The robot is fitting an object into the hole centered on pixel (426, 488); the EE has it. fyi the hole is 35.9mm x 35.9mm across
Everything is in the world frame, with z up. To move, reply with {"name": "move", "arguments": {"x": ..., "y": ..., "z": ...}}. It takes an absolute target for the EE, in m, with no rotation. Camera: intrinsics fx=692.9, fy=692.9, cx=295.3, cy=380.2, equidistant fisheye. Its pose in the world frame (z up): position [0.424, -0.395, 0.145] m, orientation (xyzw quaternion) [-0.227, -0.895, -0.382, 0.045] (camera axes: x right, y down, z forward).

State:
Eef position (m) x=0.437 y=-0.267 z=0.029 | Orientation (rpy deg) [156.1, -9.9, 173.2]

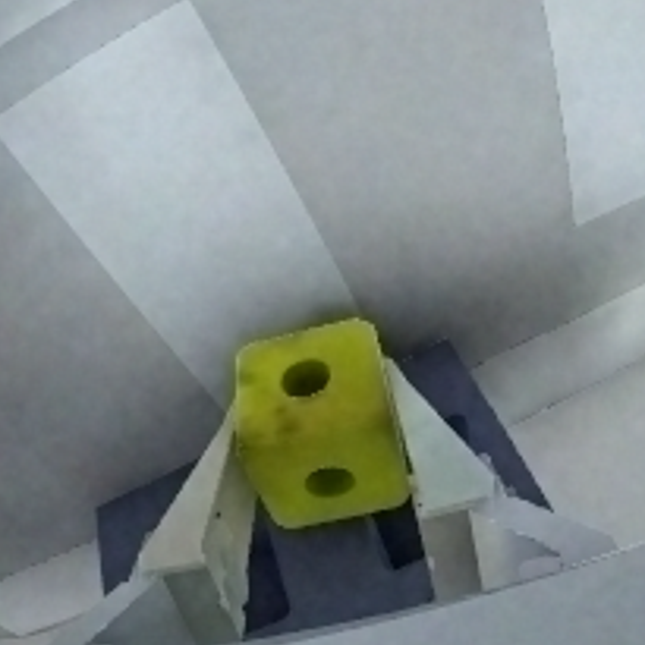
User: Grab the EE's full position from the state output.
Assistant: x=0.437 y=-0.267 z=0.029
